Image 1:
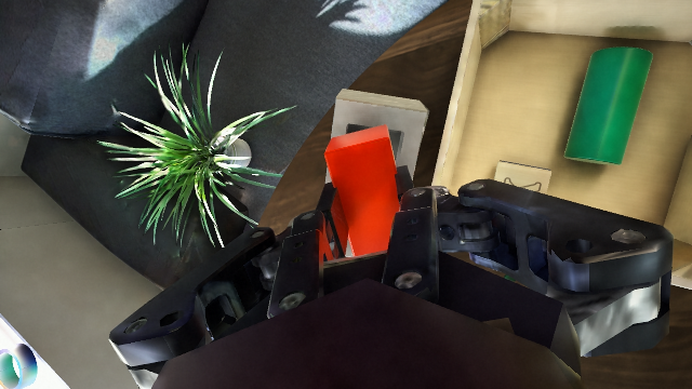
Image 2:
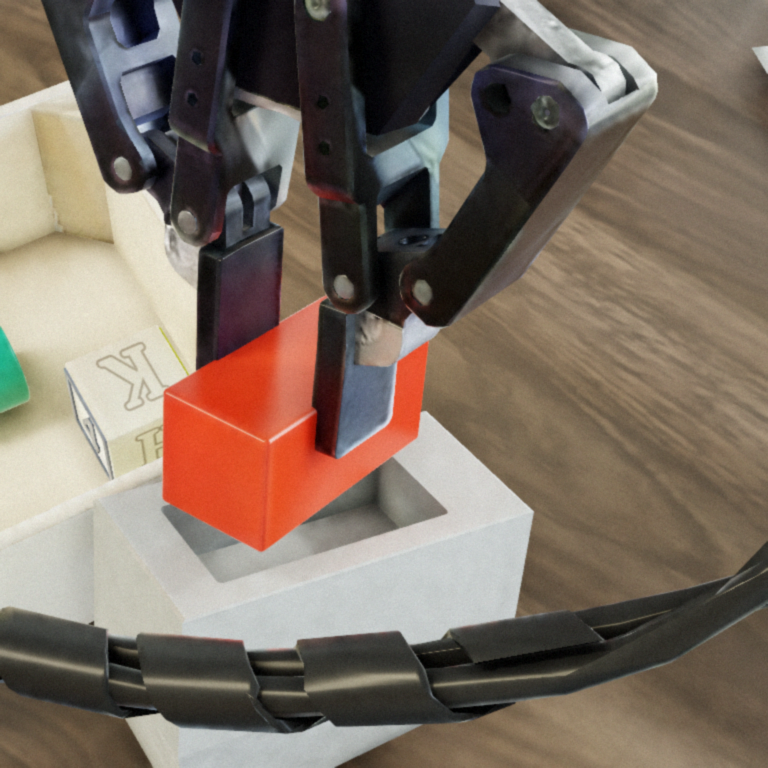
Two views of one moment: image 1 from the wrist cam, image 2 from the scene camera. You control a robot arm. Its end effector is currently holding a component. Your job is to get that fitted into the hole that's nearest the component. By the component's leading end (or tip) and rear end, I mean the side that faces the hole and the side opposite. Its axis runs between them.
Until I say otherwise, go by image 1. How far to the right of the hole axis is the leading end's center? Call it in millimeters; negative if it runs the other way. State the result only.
3.0
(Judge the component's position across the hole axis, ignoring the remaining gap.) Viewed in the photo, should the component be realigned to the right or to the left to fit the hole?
Left
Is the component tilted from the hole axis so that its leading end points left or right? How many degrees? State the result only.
0 deg
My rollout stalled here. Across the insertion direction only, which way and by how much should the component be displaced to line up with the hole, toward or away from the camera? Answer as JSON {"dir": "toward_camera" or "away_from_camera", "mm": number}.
{"dir": "away_from_camera", "mm": 1.9}
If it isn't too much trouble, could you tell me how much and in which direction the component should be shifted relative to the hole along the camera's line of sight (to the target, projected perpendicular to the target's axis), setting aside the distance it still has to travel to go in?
1.9 mm away from the camera
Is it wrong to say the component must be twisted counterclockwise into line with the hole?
Yes
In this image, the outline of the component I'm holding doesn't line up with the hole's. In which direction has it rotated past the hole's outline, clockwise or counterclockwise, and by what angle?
Counterclockwise, 23°.
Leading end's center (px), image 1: (371,185)
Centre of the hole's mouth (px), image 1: (366,181)
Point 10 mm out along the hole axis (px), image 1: (366,188)
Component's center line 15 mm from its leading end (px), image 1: (371,195)
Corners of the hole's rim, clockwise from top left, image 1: (347,122), (404,131), (384,234), (332,226)
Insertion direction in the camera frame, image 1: [0.07, -0.37, 0.93]
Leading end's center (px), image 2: (294,469)
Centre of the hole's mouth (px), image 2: (305,510)
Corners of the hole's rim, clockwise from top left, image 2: (158,507), (382,445), (449,513), (218,584)
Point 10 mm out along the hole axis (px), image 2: (308,475)
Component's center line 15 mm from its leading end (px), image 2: (298,415)
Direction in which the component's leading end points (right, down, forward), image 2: [-0.09, 0.84, 0.54]
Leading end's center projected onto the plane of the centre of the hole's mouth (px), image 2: (292,506)
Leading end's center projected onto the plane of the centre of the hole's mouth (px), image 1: (372,178)
